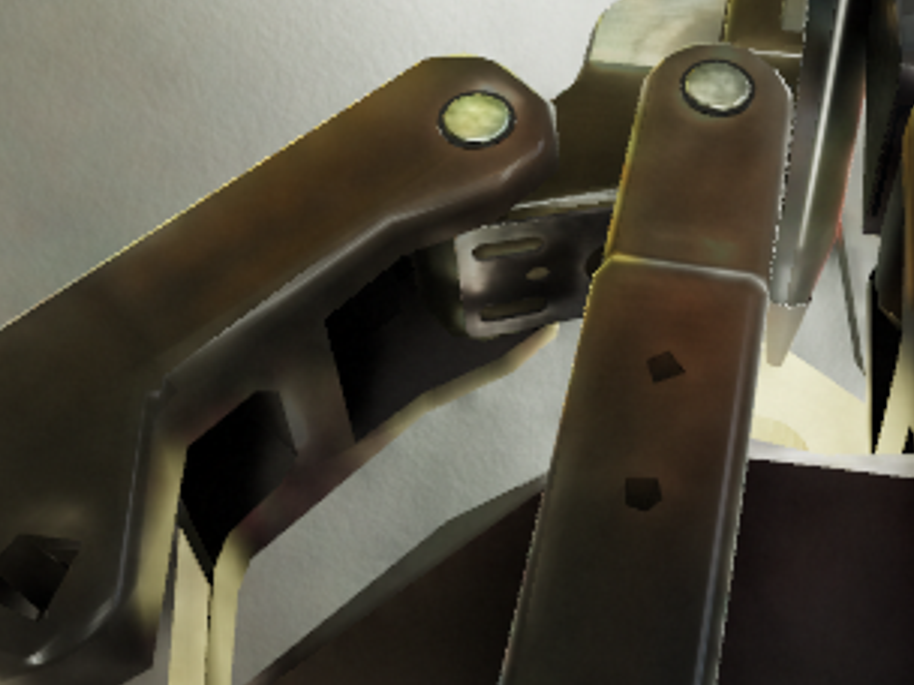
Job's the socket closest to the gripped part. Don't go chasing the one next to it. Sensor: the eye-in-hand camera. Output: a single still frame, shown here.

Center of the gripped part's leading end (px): (774, 362)
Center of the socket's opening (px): (756, 453)
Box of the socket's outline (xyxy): [703, 415, 809, 493]
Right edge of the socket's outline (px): (809, 461)
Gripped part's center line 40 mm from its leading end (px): (823, 58)
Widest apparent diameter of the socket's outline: 107 px
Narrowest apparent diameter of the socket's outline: 77 px
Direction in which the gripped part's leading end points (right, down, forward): [-0.12, 0.88, 0.46]
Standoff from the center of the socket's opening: 14.2 mm
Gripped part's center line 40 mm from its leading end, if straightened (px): (815, 87)
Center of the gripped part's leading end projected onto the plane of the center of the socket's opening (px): (762, 442)
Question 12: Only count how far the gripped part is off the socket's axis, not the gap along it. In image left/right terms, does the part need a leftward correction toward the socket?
Yes
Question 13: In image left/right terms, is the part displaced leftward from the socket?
No
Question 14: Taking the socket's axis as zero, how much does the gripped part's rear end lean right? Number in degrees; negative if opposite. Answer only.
0.7
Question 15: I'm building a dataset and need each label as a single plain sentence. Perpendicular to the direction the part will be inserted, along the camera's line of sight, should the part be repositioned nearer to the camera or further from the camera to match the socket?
It should be repositioned nearer to the camera.
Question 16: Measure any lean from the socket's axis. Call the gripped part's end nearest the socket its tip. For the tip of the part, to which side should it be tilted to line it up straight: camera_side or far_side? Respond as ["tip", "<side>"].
["tip", "far_side"]
